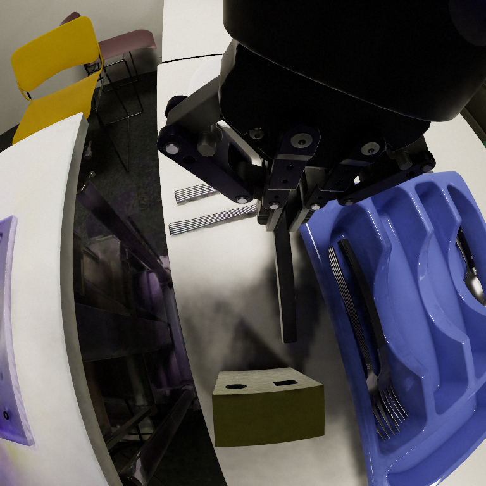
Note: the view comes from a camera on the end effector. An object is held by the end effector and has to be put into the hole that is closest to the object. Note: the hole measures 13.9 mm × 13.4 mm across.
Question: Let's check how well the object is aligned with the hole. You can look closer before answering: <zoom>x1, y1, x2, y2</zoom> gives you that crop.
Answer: <zoom>230, 290, 350, 410</zoom>
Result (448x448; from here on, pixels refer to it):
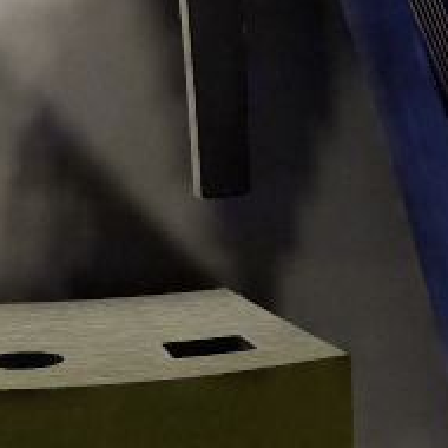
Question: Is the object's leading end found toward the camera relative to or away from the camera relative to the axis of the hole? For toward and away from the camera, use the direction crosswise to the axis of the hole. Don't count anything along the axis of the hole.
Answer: Away
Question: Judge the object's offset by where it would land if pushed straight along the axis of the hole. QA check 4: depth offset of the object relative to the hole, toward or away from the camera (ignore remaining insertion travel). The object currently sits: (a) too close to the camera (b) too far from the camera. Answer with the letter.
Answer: b
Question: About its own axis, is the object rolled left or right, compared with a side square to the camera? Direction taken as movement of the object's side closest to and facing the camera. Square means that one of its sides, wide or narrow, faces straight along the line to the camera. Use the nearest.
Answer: Right
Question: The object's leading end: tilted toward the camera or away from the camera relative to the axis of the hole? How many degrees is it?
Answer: Away, 1°
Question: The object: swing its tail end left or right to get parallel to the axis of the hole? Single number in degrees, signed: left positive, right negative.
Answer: 0
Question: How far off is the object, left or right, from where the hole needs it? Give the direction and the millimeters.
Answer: 3.6 mm right
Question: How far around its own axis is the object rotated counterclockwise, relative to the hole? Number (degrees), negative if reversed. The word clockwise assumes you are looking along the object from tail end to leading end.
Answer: -2
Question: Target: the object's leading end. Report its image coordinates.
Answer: (222, 196)
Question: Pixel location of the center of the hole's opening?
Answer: (208, 346)
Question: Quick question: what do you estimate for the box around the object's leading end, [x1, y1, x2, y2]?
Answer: [193, 192, 252, 199]
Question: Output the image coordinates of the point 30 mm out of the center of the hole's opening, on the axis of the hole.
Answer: (199, 175)
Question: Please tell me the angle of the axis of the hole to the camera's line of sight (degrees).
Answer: 77°
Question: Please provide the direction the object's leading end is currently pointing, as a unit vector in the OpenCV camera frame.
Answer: [0.04, 0.94, -0.34]
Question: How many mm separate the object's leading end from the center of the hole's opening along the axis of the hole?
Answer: 25.9 mm
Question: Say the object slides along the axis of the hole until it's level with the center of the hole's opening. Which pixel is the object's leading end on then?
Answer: (229, 341)
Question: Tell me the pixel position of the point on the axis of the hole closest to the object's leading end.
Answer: (200, 199)
